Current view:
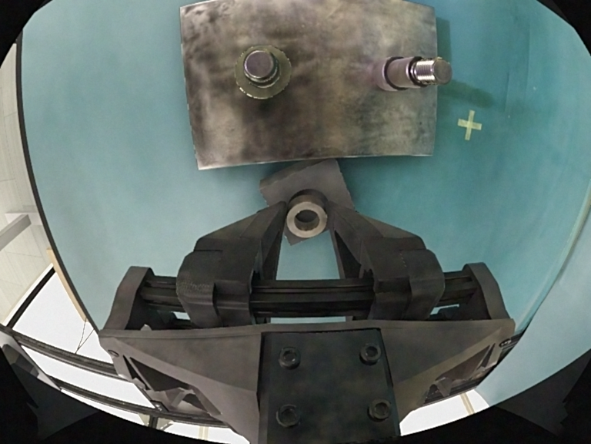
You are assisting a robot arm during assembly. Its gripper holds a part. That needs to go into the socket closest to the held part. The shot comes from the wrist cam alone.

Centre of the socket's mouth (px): (308, 208)
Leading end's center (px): (306, 212)
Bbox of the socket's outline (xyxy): [287, 188, 329, 227]
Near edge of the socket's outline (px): (303, 189)
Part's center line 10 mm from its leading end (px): (306, 220)
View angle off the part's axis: 29 degrees
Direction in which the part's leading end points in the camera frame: [-0.01, -0.51, 0.86]
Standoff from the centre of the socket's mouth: 5.6 mm
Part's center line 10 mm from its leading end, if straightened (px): (307, 219)
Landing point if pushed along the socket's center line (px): (305, 208)
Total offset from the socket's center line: 2.2 mm
